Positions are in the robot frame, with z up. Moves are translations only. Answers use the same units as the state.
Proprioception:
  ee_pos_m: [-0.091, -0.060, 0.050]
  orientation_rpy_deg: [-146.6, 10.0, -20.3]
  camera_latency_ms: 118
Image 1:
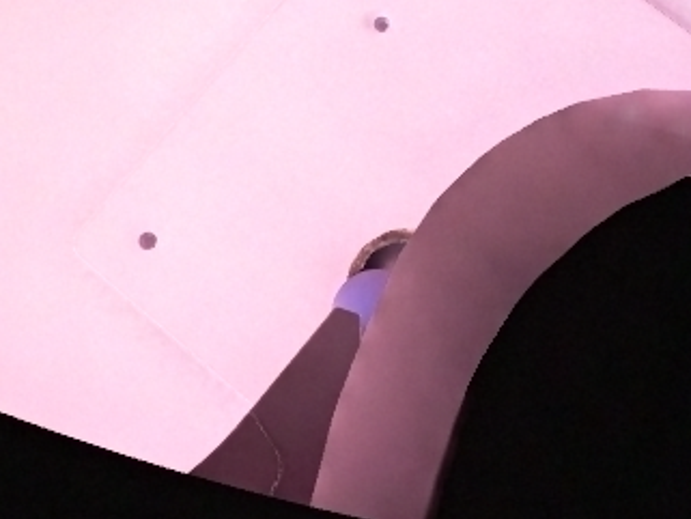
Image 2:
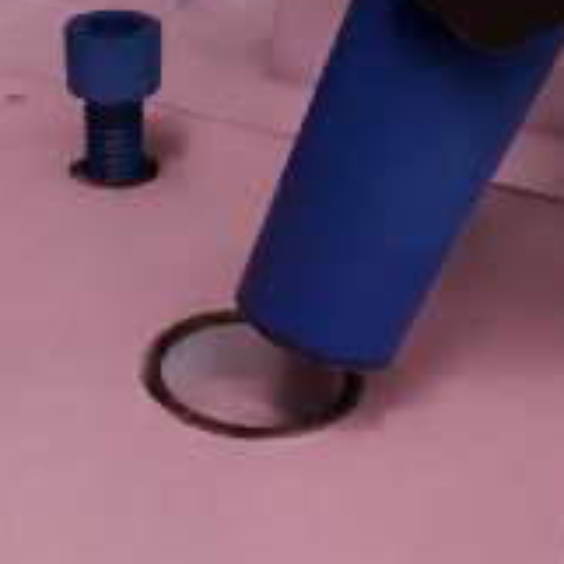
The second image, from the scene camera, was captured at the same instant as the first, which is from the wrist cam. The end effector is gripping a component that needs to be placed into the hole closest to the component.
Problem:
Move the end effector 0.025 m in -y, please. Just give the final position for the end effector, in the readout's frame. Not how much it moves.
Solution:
[-0.091, -0.085, 0.050]
